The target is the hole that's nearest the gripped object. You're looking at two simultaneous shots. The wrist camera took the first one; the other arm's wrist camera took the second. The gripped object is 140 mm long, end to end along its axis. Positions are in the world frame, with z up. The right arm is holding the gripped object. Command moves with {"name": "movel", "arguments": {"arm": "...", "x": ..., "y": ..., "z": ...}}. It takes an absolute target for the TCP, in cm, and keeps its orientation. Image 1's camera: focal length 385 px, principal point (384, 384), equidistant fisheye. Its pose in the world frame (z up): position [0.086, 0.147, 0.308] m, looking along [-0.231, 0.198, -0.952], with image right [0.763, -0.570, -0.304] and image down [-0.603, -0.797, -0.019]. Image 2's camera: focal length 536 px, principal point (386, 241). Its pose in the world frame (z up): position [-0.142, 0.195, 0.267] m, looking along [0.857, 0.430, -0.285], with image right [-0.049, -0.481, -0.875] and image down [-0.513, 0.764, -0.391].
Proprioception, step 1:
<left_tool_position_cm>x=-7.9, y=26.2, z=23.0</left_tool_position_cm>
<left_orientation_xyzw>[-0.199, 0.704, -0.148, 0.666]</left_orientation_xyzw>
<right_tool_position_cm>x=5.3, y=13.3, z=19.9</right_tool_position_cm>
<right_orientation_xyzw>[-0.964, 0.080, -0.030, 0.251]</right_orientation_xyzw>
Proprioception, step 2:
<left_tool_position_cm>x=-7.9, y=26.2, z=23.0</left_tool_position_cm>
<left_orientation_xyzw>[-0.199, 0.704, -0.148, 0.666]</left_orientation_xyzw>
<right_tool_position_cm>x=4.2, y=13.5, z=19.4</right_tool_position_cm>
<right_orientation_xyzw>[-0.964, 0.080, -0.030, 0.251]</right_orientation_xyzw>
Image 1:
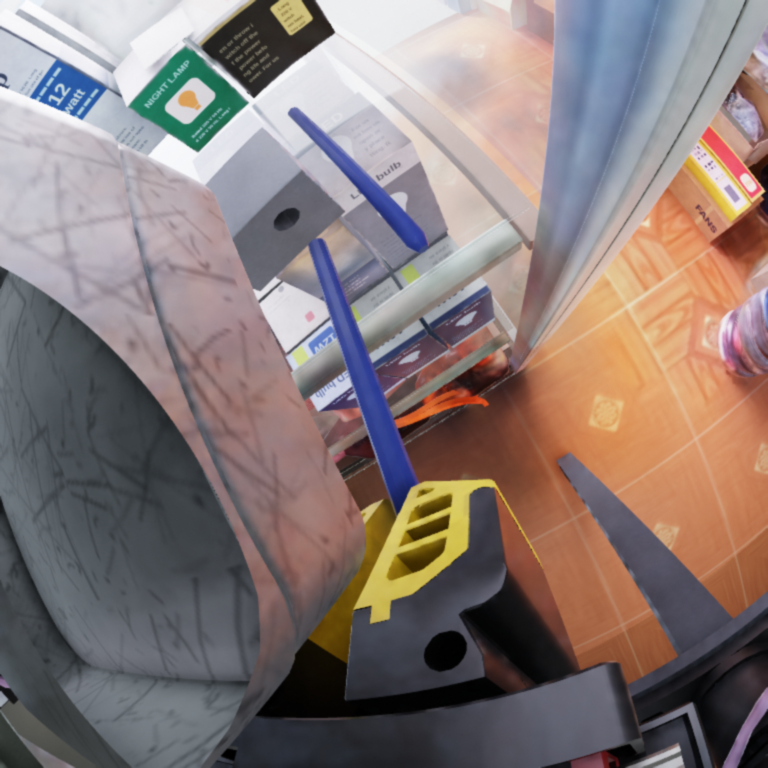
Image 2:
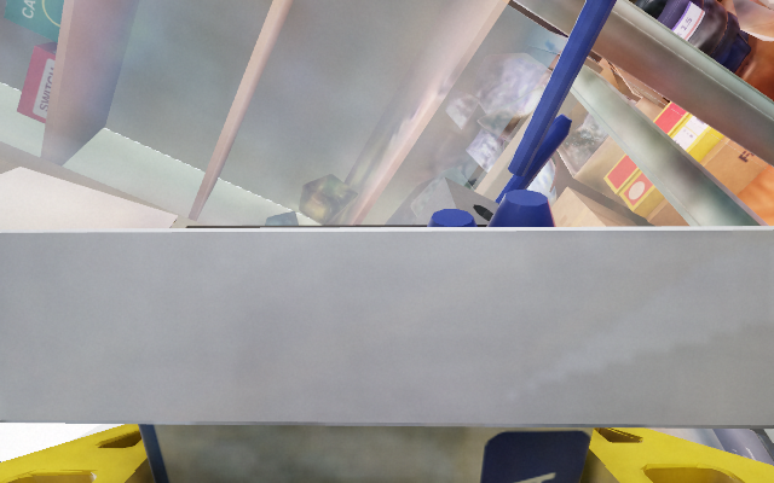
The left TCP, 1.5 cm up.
{"name": "movel", "arguments": {"arm": "left", "x": -7.9, "y": 26.2, "z": 24.5}}
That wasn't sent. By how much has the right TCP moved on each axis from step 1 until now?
x=-1.1, y=0.2, z=-0.5
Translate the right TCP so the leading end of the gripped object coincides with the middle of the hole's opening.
{"name": "movel", "arguments": {"arm": "right", "x": 3.8, "y": 15.7, "z": 19.5}}
